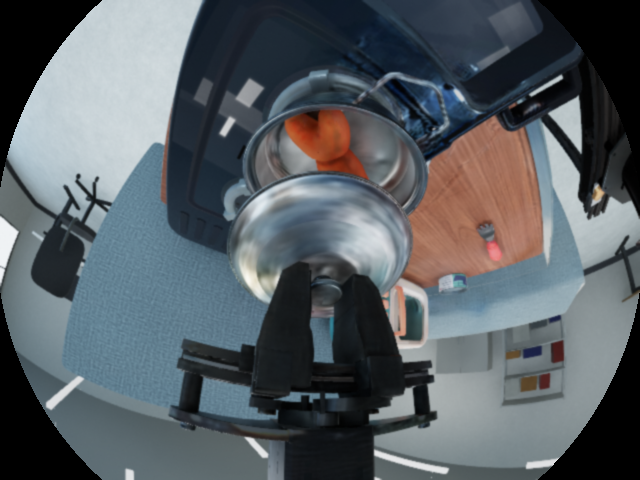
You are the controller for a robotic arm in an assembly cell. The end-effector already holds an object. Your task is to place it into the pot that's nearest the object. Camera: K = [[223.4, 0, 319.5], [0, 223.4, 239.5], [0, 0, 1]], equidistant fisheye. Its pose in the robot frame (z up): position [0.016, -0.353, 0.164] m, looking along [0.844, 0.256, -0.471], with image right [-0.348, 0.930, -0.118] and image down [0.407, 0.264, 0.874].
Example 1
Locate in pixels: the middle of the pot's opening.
(333, 187)
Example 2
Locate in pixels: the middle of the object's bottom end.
(321, 260)
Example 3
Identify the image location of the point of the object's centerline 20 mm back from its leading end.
(323, 290)
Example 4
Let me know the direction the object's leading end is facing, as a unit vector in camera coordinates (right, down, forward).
[-0.05, -0.60, 0.80]
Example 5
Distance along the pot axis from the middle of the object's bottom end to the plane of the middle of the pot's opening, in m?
0.037 m
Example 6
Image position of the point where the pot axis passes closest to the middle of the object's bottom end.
(326, 248)
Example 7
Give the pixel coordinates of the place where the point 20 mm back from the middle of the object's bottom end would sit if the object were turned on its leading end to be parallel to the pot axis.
(316, 298)
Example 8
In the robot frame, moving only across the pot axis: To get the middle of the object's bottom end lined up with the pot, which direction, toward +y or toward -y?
-y
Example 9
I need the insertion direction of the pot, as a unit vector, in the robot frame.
[0.00, 0.00, -1.00]
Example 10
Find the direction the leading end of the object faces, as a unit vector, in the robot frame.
[0.45, 0.00, -0.90]
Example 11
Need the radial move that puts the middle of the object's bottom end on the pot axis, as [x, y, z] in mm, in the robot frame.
[-13.5, -3.0, 0.0]
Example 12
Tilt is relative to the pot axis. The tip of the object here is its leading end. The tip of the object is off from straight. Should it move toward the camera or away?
toward
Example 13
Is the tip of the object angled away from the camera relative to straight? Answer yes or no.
yes
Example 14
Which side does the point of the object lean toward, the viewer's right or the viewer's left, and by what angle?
The viewer's left, 8°
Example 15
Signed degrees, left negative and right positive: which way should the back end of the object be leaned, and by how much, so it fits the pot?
-8°
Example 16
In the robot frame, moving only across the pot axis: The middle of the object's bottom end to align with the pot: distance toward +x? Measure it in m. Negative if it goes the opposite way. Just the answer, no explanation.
-0.013
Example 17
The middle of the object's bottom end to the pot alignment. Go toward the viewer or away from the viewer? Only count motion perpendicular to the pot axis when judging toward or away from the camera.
Toward
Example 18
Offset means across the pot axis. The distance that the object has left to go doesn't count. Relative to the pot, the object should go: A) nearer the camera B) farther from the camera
A
